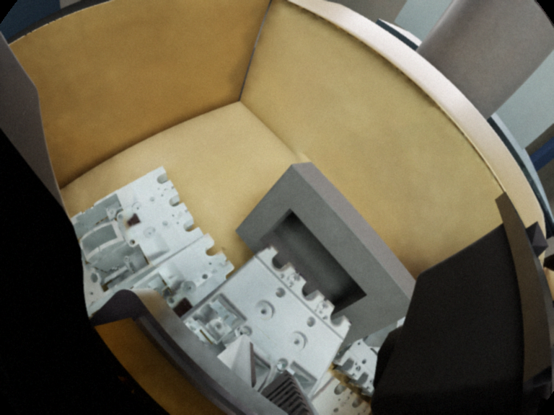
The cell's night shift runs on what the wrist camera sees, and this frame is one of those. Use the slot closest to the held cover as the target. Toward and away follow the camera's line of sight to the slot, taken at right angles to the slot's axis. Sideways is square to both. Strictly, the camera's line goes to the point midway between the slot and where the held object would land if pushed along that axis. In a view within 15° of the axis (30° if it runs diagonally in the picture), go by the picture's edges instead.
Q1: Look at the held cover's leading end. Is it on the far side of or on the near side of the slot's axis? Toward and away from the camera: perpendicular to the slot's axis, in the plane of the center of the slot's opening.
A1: Far side
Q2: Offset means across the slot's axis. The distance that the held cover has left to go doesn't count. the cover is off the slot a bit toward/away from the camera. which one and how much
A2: away, 14 mm
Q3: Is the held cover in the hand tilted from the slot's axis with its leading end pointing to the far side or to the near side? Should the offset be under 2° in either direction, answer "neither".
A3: Near side
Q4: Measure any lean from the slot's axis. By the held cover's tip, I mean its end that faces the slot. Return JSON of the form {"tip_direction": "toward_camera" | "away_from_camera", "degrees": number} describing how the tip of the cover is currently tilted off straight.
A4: {"tip_direction": "toward_camera", "degrees": 12}
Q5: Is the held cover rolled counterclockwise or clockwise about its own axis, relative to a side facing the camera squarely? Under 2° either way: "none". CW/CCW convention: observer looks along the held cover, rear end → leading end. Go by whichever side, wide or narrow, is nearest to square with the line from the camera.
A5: Clockwise
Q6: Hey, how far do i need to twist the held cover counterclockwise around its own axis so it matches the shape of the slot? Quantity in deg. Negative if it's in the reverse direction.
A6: -1
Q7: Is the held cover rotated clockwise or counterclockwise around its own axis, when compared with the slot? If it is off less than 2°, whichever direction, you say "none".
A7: none
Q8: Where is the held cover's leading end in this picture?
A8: (298, 293)
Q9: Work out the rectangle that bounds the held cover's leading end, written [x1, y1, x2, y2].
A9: [249, 241, 351, 333]
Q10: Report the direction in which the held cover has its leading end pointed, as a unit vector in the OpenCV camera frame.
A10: [0.54, -0.38, 0.75]
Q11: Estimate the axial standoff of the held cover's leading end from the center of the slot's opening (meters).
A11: 0.014 m
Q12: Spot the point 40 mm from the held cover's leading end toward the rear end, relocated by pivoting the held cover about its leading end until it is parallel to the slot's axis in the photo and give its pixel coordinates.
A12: (268, 330)
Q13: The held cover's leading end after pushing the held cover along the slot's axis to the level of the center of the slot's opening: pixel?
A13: (306, 283)
